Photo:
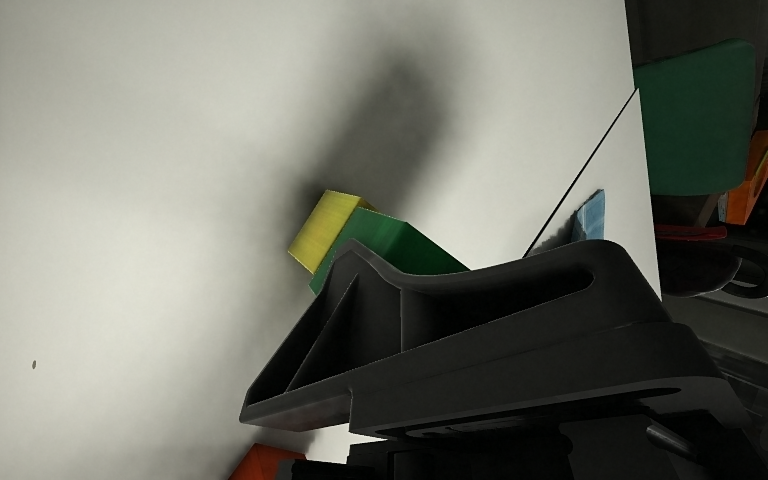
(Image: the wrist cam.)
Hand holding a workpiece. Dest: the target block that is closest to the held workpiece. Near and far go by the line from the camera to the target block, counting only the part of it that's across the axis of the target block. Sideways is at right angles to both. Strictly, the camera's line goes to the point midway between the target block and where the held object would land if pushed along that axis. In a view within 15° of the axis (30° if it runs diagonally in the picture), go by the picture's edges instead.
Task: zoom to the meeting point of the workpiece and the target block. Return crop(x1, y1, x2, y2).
crop(230, 160, 460, 390)
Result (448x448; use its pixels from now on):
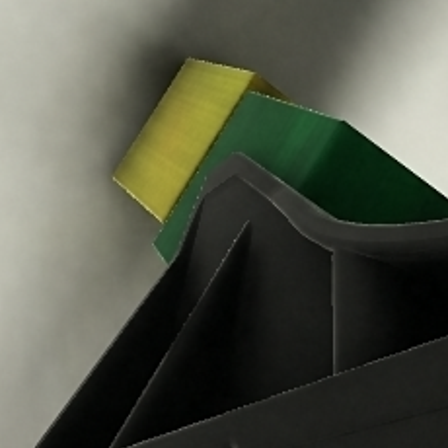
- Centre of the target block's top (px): [270, 185]
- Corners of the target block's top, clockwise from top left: [255, 70], [361, 154], [284, 285], [160, 223]
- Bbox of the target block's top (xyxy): [160, 70, 361, 285]
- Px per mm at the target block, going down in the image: 3.3
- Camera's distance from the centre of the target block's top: 17.7 cm
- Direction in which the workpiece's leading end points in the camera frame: [-0.47, -0.22, 0.85]
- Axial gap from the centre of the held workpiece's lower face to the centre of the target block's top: 5.2 mm
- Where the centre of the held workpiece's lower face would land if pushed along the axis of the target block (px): [258, 200]
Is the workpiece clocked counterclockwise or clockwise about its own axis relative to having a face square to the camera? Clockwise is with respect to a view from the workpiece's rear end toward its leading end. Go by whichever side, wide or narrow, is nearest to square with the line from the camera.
Counterclockwise
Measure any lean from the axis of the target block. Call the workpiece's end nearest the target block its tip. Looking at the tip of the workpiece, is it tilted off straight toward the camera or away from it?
Away
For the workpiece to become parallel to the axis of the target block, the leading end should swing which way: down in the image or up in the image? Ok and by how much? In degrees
2° down
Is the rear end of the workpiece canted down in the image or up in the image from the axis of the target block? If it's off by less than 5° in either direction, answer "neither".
neither
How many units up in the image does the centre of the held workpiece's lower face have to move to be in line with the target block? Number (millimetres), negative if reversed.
5.8
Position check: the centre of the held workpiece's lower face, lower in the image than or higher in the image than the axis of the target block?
Lower
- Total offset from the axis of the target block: 5.9 mm
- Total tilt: 5°
